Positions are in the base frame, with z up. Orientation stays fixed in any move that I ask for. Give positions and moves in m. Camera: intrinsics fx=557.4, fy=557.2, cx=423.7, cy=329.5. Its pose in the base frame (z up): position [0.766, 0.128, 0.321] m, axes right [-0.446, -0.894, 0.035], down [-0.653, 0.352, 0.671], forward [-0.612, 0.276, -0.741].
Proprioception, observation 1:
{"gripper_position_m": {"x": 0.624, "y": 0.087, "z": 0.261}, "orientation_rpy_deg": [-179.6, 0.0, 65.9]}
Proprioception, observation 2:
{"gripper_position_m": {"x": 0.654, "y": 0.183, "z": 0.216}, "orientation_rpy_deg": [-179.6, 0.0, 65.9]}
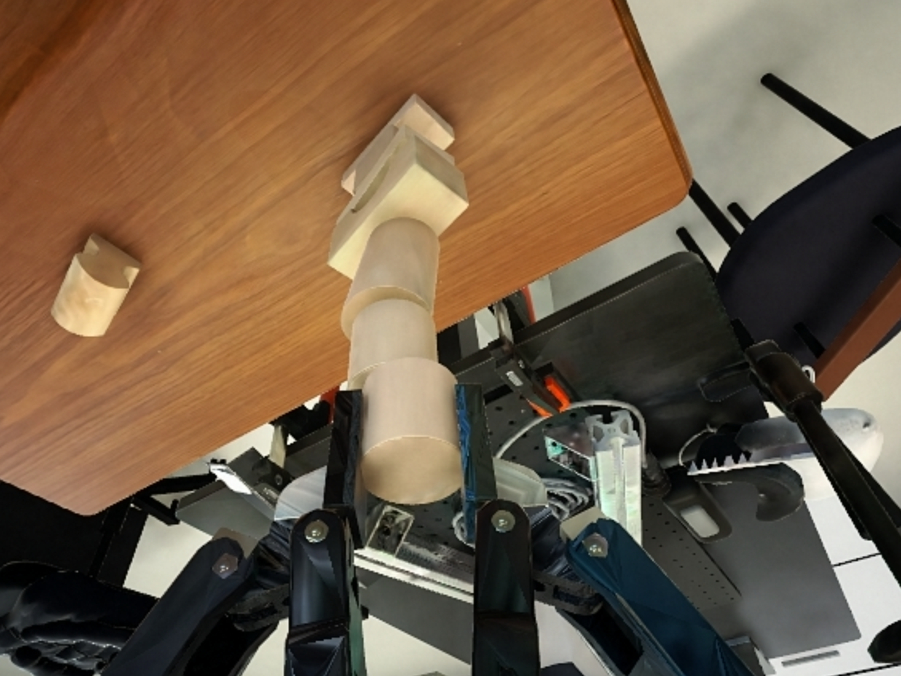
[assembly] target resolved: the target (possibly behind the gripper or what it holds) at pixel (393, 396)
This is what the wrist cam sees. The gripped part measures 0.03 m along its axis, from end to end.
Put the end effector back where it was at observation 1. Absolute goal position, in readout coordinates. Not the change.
{"x": 0.624, "y": 0.087, "z": 0.261}
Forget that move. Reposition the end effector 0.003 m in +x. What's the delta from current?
{"x": 0.003, "y": 0.000, "z": 0.000}
